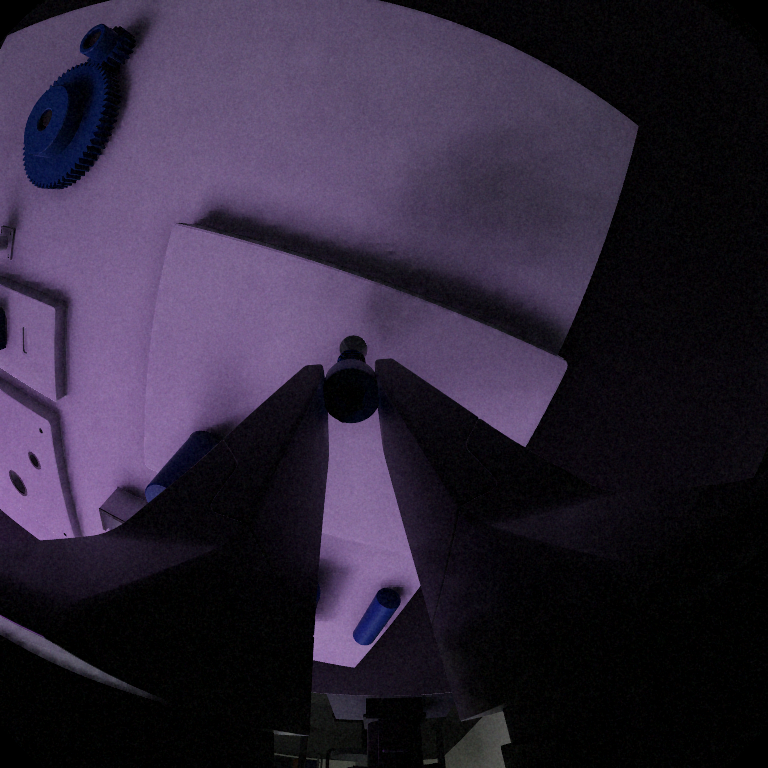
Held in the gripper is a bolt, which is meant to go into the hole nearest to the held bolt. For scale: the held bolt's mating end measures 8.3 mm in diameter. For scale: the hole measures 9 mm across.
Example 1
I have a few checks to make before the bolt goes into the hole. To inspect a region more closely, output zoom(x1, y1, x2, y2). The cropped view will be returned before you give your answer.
zoom(290, 300, 400, 410)
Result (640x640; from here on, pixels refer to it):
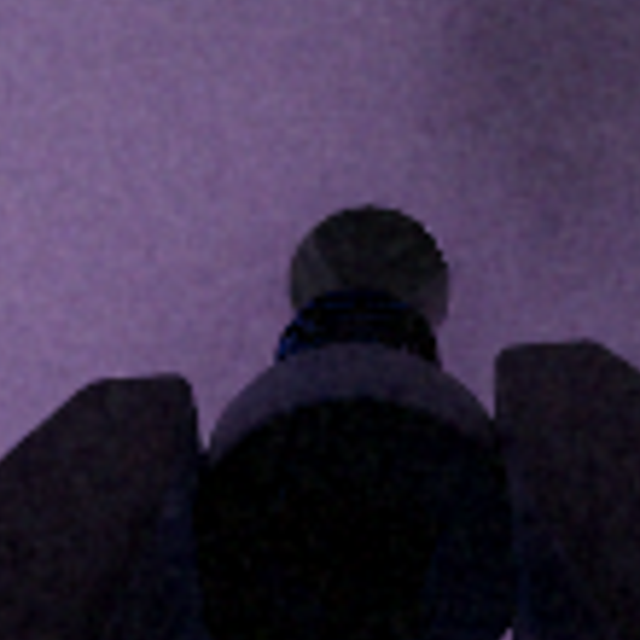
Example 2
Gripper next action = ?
Swing the bolt's rear end 2.5° left and 3.3° farther from the camera, pivoting on its leading end. Move the bolt 0.5 mm closer to the camera. Then guide it straight in.
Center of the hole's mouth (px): (370, 285)
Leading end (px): (358, 364)
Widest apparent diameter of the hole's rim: 160 px
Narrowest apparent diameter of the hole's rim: 154 px
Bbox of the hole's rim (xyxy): [290, 207, 449, 362]
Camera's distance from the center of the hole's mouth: 11.6 cm
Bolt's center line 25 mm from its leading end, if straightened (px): (313, 555)
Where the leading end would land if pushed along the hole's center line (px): (374, 296)
